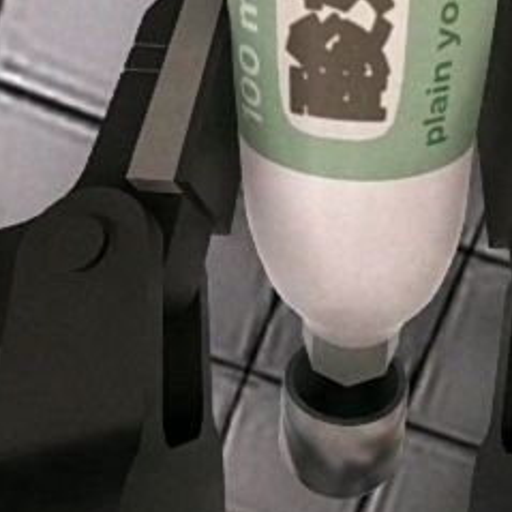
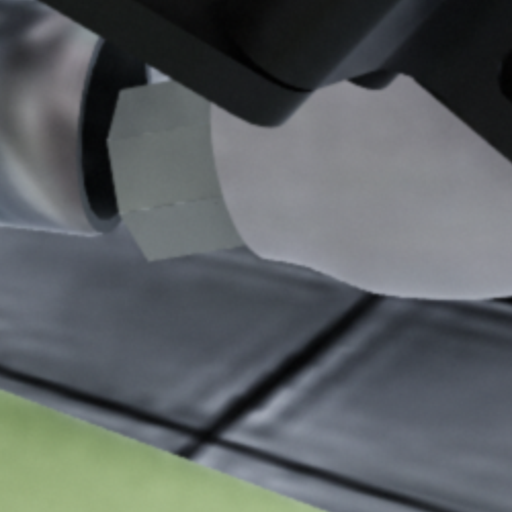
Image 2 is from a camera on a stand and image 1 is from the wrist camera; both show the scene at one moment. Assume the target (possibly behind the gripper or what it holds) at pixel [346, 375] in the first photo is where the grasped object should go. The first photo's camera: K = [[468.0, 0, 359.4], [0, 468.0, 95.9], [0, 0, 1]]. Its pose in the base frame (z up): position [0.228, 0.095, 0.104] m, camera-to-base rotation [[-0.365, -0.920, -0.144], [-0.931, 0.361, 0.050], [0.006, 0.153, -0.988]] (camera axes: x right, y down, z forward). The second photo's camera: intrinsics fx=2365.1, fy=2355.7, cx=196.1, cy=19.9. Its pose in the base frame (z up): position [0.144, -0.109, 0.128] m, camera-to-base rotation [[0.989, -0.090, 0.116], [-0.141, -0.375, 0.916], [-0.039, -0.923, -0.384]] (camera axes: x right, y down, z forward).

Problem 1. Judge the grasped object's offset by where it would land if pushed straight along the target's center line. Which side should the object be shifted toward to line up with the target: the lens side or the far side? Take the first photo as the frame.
the lens side
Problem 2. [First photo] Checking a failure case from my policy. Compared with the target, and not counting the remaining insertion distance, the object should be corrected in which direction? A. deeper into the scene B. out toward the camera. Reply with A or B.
B
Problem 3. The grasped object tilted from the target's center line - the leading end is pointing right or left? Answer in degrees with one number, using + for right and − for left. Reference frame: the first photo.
1
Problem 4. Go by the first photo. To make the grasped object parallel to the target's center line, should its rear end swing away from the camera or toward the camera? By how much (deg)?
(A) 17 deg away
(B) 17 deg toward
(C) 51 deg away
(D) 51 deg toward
A
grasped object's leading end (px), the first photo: [350, 340]
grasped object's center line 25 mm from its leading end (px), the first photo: [354, 249]
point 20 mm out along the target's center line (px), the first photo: [351, 282]
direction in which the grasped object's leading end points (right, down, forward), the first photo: [-0.04, 0.91, 0.42]
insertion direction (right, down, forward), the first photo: [-0.06, 0.99, 0.14]
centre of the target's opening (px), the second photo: [114, 121]
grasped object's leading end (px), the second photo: [147, 174]
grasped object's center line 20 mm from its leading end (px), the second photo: [319, 142]
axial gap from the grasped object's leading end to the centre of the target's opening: 4 mm
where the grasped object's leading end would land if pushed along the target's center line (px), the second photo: [114, 170]
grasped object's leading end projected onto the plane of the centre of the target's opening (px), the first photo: [349, 356]
